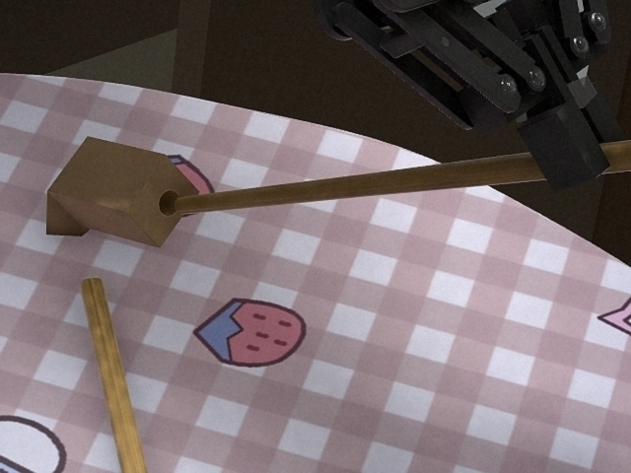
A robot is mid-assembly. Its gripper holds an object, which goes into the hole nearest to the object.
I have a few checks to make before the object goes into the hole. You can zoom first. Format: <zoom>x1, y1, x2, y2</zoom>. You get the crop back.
<zoom>110, 150, 220, 260</zoom>
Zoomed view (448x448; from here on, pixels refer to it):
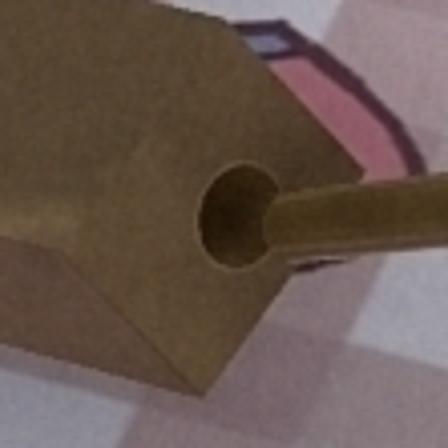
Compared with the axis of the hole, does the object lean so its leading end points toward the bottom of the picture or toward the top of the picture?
Down
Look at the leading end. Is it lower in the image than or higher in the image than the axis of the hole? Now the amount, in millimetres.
0.1 mm lower
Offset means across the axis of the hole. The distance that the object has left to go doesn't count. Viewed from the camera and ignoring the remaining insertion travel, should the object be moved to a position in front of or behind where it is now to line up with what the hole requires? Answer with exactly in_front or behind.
in_front
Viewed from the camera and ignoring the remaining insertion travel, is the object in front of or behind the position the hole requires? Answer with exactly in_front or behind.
behind
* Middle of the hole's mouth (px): [240, 216]
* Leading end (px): [281, 228]
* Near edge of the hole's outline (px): [200, 206]
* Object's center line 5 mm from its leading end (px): [327, 223]
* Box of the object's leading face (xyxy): [255, 194, 308, 263]
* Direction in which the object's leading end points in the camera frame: [-0.69, 0.06, 0.72]
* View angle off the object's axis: 41°
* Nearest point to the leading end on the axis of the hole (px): [263, 222]
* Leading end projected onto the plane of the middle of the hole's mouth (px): [259, 222]
